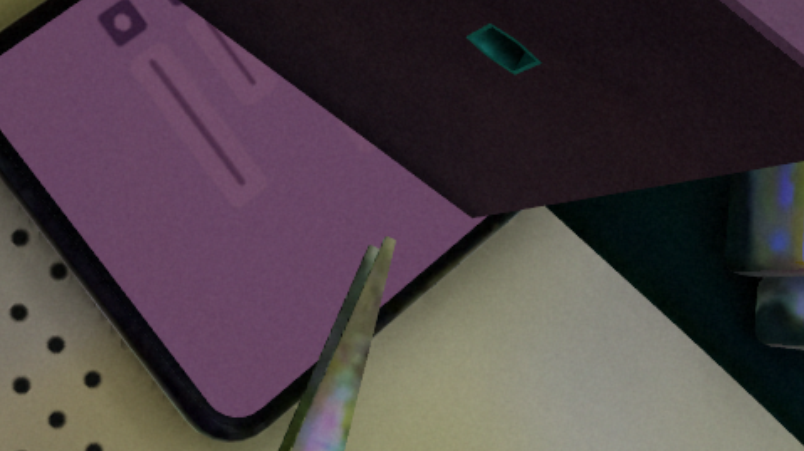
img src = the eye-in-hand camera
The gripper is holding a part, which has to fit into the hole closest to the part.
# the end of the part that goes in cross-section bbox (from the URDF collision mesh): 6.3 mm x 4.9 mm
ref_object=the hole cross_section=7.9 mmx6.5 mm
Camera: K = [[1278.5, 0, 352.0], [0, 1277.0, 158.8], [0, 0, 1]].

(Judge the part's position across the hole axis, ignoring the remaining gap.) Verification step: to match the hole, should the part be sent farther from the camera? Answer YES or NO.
NO

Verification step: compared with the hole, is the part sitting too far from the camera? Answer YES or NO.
YES

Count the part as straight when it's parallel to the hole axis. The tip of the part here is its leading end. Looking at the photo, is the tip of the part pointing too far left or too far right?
It's pointing too far left.

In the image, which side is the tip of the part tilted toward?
Left

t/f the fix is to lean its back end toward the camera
false

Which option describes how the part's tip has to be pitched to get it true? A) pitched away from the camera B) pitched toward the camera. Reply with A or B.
B

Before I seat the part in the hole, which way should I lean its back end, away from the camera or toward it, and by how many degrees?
Away from the camera, by 6 degrees.
